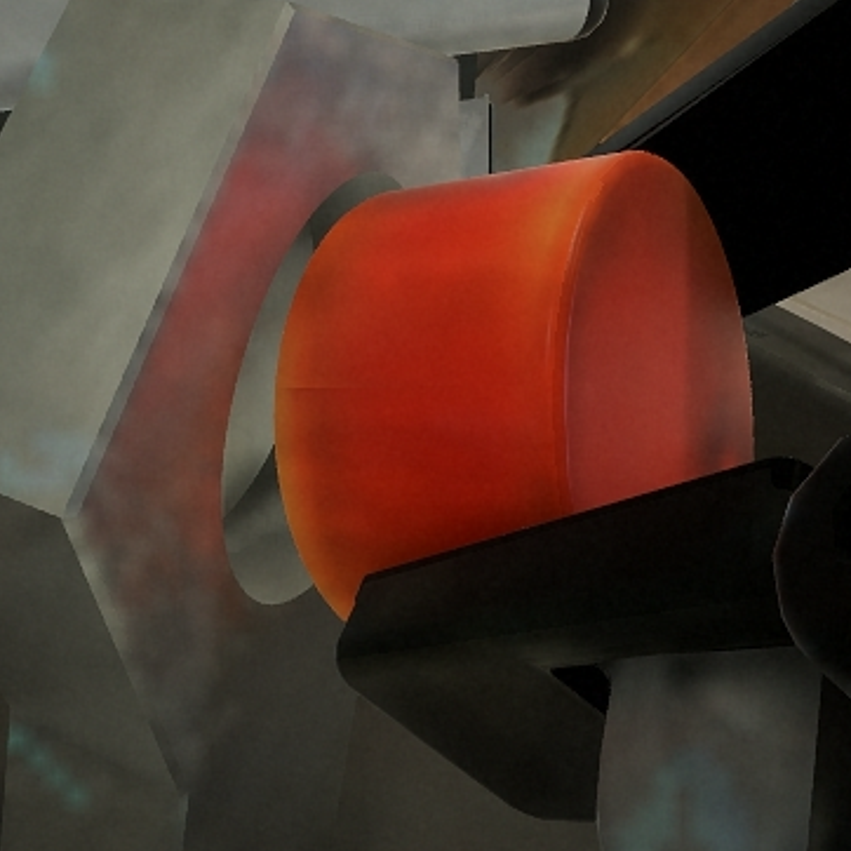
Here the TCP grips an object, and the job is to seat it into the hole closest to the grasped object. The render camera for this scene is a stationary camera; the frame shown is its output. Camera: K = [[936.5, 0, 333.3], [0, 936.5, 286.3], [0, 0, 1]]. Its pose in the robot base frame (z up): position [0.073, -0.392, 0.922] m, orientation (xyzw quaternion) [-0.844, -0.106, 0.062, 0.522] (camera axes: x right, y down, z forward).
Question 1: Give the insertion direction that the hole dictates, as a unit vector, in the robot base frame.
[-0.97, 0.22, 0.00]

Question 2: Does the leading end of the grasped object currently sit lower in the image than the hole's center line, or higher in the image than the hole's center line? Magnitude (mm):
Lower, 0.1 mm

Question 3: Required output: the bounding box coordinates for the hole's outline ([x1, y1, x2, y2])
[221, 172, 423, 604]

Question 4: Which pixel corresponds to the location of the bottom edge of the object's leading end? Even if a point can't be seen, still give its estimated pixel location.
(402, 645)

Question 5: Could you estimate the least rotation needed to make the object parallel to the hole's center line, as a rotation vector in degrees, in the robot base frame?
[5, 20, 7]

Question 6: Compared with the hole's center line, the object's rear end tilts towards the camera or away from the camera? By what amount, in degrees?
Towards, 18.0 degrees

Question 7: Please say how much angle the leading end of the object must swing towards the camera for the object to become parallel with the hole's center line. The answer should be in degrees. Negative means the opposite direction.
18.0

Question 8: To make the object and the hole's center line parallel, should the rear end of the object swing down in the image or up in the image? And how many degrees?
Down, 12.5 degrees

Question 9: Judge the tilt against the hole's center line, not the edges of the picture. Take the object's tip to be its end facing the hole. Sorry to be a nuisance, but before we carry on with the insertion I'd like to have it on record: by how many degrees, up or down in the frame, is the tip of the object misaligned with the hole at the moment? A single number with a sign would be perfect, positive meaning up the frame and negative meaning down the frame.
-12.5°

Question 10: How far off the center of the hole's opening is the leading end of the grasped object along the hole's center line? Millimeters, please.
9.0 mm

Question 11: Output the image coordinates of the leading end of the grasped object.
(422, 411)

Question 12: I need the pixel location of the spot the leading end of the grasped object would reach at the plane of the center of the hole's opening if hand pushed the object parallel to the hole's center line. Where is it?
(339, 388)

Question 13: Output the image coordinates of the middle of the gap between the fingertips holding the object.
(518, 451)

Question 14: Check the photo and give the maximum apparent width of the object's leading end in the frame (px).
454 px

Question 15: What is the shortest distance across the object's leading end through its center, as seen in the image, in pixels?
256 px

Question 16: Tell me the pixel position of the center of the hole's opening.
(341, 388)

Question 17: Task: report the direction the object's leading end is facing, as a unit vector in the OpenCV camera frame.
[-0.77, 0.07, 0.63]

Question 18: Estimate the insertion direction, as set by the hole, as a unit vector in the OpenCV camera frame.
[-0.89, -0.21, 0.41]
